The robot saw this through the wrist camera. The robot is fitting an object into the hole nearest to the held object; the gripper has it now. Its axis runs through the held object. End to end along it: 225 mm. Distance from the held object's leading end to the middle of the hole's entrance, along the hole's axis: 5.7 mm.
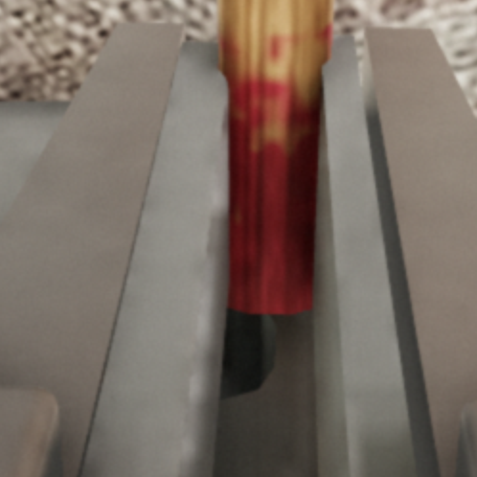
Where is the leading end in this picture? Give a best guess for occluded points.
(270, 293)
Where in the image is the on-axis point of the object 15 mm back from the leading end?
(274, 90)
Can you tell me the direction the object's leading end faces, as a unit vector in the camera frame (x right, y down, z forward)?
[-0.02, 0.84, 0.54]
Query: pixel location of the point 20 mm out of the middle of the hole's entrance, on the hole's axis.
(183, 84)
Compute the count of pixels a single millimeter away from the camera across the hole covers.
9.3
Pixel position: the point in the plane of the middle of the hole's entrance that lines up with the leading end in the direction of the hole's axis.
(269, 361)
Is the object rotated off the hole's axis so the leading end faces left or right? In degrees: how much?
left, 0.7°
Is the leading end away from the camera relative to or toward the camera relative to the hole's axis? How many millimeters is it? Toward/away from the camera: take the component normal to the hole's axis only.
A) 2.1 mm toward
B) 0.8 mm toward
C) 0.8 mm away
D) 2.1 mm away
A
